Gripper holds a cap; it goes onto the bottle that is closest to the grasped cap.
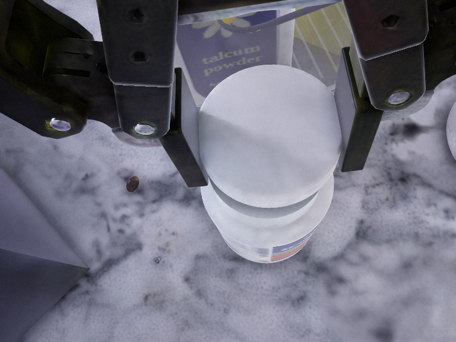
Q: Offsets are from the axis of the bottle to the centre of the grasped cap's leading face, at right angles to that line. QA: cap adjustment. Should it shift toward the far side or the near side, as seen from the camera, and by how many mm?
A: Near side, 5 mm

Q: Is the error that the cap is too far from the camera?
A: Yes

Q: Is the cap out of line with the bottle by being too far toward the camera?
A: No

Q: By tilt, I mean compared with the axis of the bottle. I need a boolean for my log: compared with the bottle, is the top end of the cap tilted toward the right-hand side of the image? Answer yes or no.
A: no

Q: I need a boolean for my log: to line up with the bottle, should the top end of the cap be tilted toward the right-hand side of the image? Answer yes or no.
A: yes

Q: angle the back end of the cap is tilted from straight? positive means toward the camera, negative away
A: -3°

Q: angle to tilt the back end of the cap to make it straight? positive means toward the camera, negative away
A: +3°

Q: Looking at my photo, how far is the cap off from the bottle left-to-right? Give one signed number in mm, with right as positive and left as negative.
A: +1 mm

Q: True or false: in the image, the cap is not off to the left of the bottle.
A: True
